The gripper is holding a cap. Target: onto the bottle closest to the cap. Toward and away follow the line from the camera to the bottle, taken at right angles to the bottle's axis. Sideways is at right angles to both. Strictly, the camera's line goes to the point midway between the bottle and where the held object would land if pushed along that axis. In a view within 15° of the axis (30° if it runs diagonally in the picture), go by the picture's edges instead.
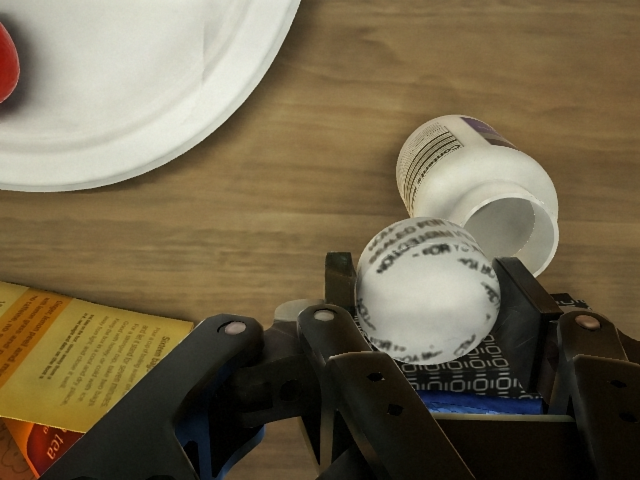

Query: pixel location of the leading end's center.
[420, 275]

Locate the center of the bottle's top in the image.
[506, 242]

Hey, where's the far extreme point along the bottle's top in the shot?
[527, 283]

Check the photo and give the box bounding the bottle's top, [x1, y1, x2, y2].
[454, 192, 559, 289]

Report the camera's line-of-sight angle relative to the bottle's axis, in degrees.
29 deg

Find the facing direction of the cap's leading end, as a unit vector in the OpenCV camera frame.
[0.00, -0.43, 0.90]

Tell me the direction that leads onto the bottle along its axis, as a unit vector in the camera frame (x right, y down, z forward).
[0.00, -0.38, 0.92]

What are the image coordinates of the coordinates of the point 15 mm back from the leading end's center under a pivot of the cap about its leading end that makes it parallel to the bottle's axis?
[429, 299]

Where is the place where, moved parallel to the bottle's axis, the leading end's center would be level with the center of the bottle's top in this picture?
[417, 266]

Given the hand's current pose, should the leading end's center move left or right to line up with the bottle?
right

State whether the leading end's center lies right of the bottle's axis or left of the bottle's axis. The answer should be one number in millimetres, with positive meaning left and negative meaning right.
+26

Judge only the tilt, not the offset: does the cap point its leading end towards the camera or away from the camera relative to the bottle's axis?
towards
